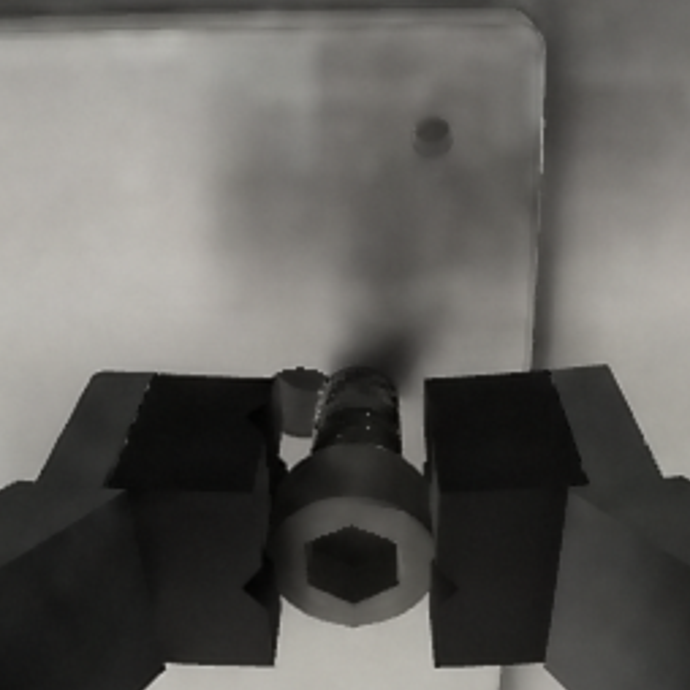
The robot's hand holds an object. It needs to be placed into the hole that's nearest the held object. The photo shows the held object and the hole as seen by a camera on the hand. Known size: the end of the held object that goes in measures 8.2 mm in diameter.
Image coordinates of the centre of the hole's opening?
[303, 404]

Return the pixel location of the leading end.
[358, 399]

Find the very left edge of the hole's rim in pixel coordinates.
[260, 398]

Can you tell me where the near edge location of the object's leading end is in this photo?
[363, 363]

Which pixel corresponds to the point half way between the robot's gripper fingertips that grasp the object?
[354, 436]

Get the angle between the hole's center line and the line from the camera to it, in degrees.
36

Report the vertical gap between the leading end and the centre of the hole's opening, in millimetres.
1

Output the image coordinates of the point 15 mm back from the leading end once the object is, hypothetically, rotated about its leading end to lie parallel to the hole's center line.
[351, 494]

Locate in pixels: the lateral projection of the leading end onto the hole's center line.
[302, 409]

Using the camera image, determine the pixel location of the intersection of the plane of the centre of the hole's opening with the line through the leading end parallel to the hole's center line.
[358, 394]

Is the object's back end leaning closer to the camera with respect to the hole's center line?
Yes

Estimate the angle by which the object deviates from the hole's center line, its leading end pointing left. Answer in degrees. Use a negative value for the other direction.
1

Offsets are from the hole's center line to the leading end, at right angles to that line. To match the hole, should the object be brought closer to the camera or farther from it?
Farther
